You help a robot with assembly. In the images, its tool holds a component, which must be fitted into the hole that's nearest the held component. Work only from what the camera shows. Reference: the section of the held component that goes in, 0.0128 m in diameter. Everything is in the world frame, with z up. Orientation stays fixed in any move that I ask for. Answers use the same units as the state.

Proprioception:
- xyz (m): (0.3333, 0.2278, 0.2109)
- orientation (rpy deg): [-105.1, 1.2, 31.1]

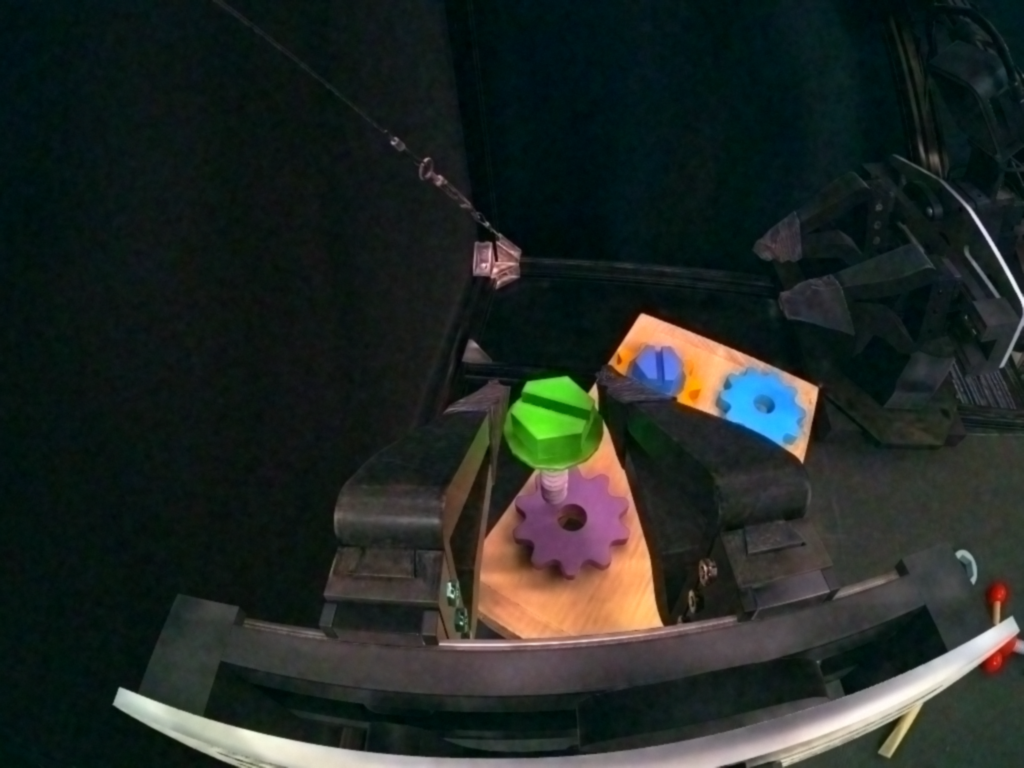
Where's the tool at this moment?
(0.3333, 0.2278, 0.2109)
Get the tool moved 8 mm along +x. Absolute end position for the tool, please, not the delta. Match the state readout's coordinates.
(0.3413, 0.2278, 0.2109)
